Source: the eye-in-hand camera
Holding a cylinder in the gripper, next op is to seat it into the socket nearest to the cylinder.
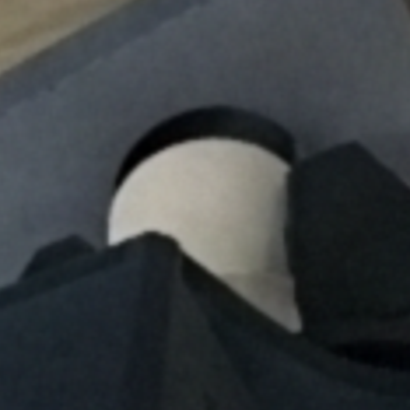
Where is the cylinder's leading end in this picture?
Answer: [210, 222]
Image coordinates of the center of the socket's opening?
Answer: [213, 198]
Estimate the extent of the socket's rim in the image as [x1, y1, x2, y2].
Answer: [113, 106, 310, 282]
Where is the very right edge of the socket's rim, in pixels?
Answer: [310, 172]
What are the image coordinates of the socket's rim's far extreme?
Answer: [234, 279]
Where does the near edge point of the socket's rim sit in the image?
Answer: [190, 108]
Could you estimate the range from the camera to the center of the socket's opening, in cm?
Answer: 14.9 cm
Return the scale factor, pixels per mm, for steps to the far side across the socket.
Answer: 5.4
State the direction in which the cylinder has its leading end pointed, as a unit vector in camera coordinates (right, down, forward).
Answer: [-0.05, -0.39, 0.92]
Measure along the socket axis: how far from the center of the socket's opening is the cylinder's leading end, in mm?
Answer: 12 mm
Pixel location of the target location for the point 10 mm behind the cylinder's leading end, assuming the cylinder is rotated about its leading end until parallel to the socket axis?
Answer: [218, 255]
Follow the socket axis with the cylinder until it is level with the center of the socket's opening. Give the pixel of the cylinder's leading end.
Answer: [201, 189]
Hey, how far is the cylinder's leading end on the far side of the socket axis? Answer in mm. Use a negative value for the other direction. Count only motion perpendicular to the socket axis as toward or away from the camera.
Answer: -2
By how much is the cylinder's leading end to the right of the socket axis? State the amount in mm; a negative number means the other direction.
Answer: -1
